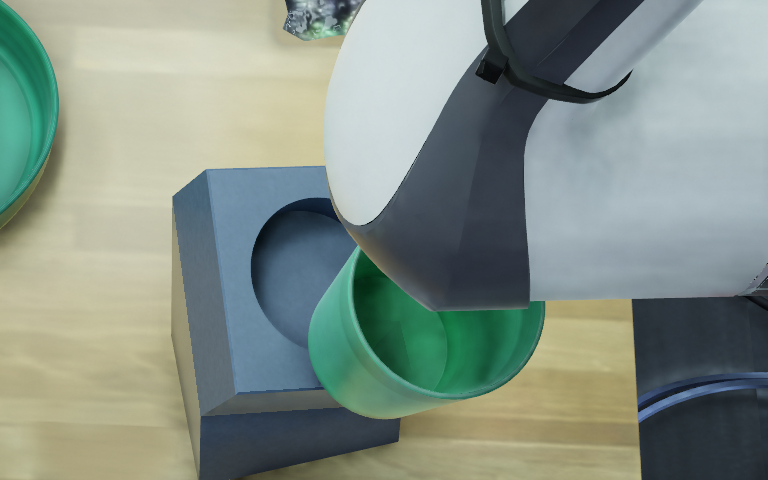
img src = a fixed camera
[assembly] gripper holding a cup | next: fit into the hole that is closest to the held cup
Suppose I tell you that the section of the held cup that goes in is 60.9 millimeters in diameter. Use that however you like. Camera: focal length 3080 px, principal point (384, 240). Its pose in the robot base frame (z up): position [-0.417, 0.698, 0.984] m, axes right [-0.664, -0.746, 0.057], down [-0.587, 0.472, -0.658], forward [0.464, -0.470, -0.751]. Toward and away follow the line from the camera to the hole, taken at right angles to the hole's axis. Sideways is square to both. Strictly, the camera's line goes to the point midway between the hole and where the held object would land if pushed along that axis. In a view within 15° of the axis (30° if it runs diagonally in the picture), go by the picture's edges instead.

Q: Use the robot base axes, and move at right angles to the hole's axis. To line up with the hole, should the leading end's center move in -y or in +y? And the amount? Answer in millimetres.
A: 0 mm
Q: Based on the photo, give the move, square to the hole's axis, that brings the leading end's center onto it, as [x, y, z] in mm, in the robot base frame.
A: [28.7, -0.5, 17.4]
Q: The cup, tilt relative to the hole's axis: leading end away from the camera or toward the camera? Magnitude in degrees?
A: Away, 6°
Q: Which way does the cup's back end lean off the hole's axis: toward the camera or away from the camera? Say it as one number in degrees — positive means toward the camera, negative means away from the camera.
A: 6
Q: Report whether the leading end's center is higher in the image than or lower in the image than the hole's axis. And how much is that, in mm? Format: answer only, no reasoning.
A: Lower, 34 mm
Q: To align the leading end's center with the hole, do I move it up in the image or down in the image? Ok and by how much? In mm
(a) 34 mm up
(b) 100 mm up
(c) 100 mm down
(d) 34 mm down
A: a
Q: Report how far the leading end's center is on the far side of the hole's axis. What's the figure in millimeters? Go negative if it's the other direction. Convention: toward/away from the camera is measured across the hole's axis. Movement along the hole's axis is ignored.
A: 0
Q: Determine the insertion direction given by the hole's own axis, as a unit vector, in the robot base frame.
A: [0.52, 0.00, -0.85]
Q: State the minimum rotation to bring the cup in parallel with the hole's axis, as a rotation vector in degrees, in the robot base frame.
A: [5, -2, 3]
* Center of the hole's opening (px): (326, 275)
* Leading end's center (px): (379, 346)
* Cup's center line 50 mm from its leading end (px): (419, 317)
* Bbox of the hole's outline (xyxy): [251, 197, 399, 354]
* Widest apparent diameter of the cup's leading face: 149 px
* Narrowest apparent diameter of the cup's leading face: 139 px
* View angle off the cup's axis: 21°
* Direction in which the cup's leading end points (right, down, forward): [-0.29, 0.24, 0.93]
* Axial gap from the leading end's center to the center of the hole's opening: 6 mm
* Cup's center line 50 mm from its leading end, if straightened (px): (432, 315)
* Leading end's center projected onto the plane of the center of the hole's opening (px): (372, 349)
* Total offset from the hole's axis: 34 mm
